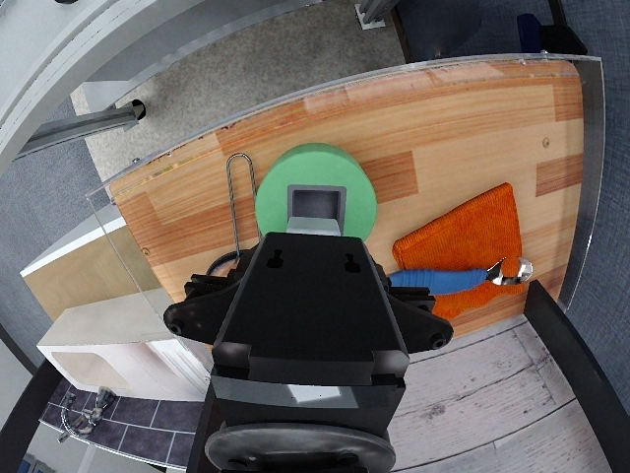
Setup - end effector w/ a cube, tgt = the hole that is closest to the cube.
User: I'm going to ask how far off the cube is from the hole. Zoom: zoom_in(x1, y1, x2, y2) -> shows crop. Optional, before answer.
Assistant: zoom_in(250, 170, 380, 300)
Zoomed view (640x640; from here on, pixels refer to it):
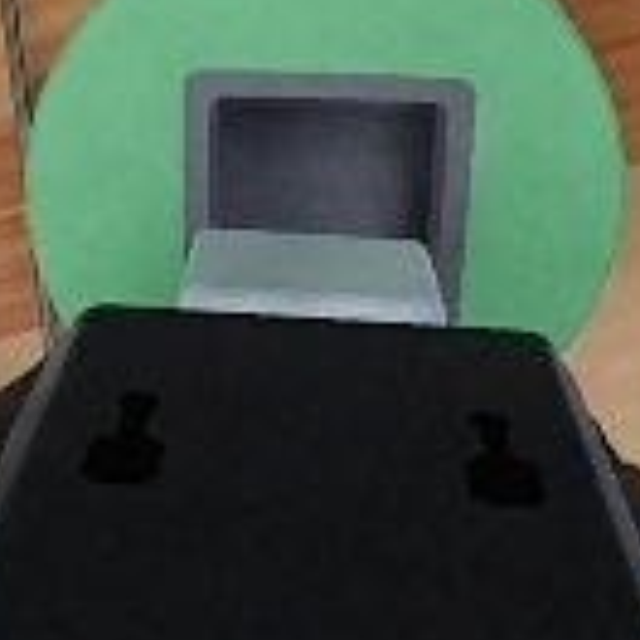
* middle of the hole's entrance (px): x=325, y=210
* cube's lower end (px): x=304, y=342
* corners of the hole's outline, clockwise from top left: x=208, y=95, x=450, y=103, x=433, y=318, x=208, y=311
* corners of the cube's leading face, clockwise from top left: x=195, y=224, x=428, y=238, x=408, y=454, x=187, y=441
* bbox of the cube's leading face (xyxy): [187, 224, 428, 454]
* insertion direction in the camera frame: [0.00, -0.47, 0.88]
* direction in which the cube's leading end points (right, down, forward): [0.00, -0.31, 0.95]
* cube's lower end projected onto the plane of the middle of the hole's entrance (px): x=305, y=298
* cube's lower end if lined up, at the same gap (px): x=325, y=249
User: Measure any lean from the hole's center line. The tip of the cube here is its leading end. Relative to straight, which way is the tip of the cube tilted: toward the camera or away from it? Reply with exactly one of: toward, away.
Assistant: away
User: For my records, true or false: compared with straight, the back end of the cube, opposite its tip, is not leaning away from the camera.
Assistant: True
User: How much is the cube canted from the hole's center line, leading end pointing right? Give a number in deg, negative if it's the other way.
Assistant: 0
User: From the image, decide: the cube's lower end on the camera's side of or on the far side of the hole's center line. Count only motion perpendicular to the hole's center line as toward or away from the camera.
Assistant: far side
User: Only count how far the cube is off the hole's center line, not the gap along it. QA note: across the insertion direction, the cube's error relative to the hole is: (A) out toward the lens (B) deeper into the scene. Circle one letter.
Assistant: B
